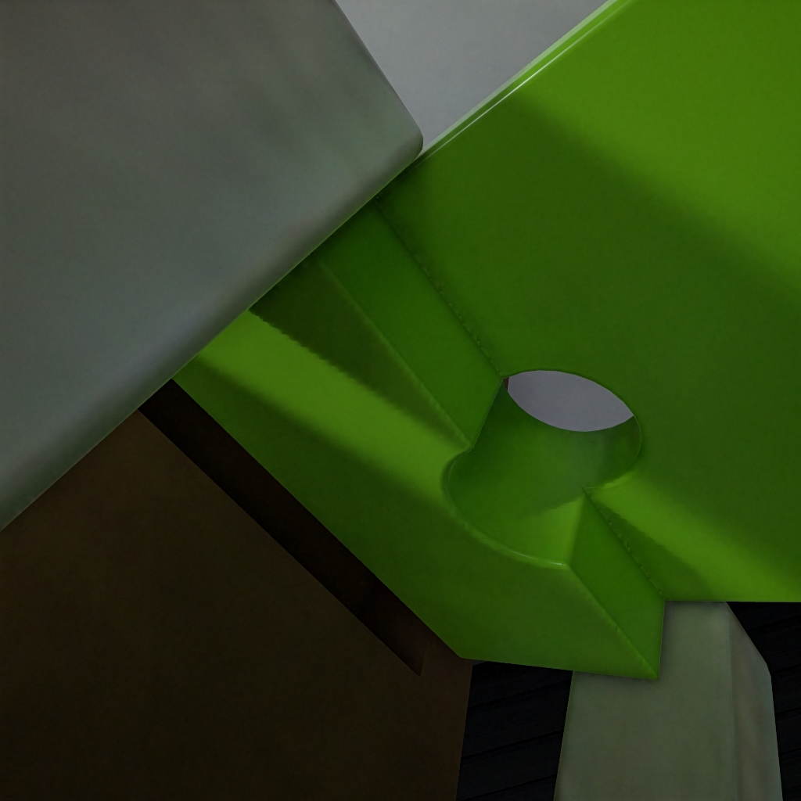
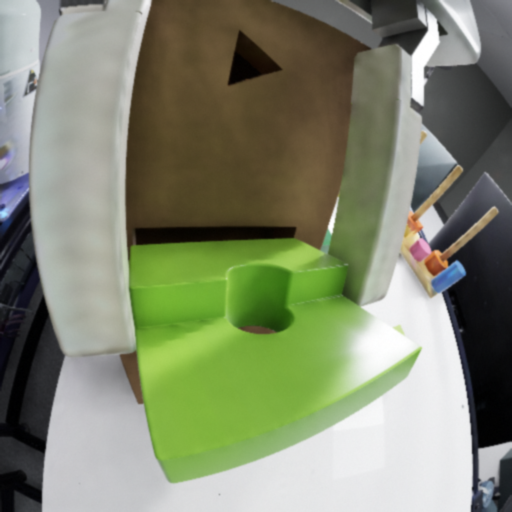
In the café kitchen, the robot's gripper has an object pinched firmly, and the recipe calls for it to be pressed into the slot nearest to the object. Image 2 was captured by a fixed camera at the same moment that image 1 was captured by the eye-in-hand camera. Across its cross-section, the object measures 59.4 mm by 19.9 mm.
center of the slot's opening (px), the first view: x=319, y=493
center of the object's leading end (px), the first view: x=365, y=478
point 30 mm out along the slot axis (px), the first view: x=499, y=425
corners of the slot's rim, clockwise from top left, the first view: x=106, y=379, x=209, y=293, x=443, y=560, x=420, y=677
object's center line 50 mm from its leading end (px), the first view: x=782, y=385
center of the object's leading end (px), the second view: x=219, y=268
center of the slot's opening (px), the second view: x=218, y=253
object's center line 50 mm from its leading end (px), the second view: x=306, y=364
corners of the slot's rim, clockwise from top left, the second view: x=132, y=228, x=296, y=226, x=284, y=271, x=136, y=282
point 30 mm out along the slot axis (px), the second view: x=246, y=309
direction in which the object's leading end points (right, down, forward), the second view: [-0.44, -0.32, 0.84]
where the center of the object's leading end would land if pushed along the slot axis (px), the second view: x=214, y=256
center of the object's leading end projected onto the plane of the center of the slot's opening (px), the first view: x=328, y=492
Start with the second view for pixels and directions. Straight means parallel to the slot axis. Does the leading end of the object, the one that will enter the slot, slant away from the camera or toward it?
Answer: away
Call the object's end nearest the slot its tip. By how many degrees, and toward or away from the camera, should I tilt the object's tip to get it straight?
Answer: 11 degrees, toward the camera.
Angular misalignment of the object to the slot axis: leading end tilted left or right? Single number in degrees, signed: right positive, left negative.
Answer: -8
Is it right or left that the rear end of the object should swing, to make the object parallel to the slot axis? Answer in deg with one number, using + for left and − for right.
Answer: 8
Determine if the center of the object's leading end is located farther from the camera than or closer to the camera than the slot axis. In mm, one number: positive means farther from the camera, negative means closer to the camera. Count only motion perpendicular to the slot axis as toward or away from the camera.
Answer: 0.6
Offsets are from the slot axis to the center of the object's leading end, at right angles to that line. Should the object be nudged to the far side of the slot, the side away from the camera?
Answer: No
